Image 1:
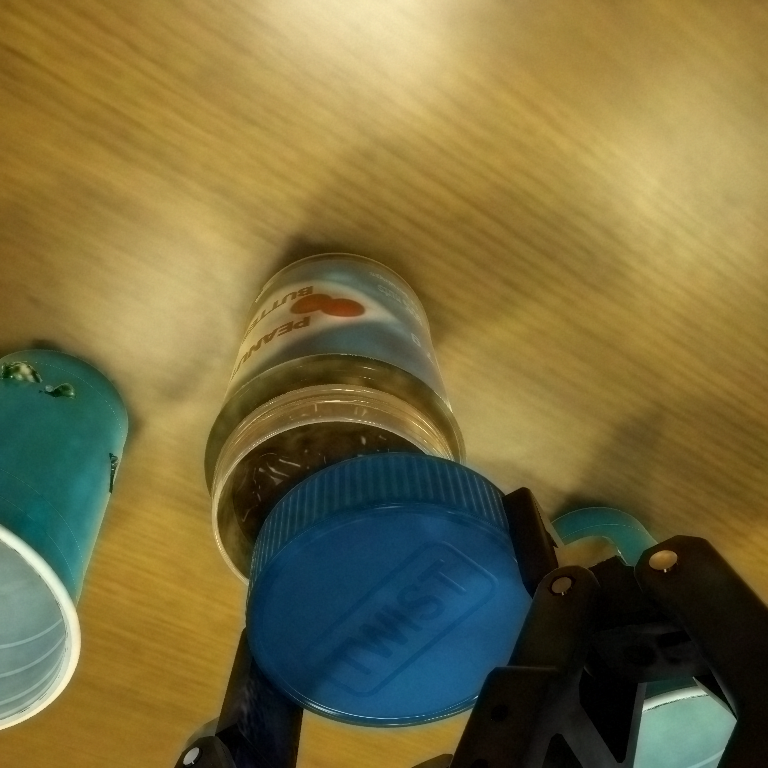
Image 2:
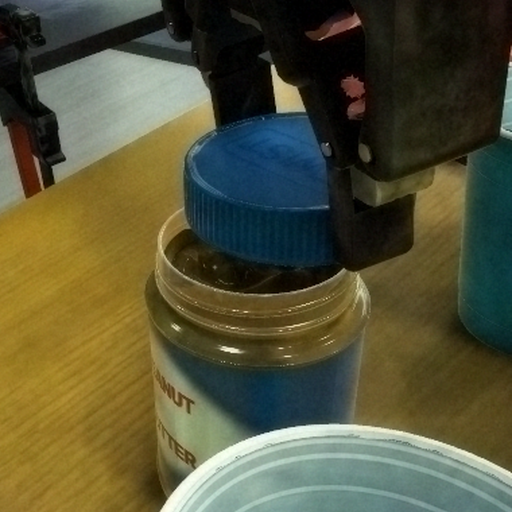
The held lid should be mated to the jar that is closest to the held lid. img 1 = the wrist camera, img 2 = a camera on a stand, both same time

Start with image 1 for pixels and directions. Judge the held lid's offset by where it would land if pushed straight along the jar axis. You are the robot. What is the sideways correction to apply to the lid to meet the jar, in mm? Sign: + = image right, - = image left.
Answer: -13.8 mm
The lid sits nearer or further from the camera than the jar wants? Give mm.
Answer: Further, 12.2 mm.
